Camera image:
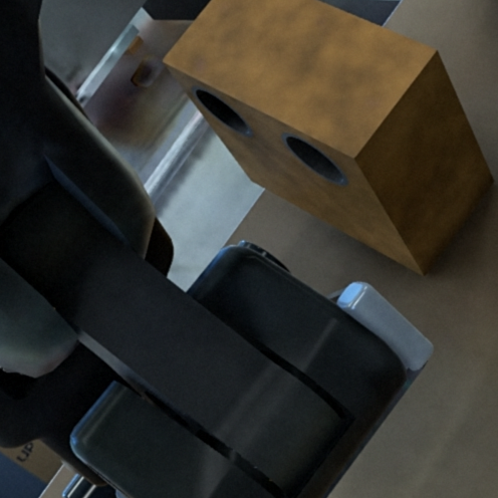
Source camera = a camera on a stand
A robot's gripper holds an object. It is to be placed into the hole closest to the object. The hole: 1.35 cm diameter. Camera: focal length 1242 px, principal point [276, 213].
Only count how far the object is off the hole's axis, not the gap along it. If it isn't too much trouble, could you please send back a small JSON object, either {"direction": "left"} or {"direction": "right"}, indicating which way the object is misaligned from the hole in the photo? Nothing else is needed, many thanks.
{"direction": "right"}
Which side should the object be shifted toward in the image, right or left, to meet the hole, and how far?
Left, 4.5 mm
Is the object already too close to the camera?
Yes
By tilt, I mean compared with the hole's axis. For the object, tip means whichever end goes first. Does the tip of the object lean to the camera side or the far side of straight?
It leans to the far side, by 4°.
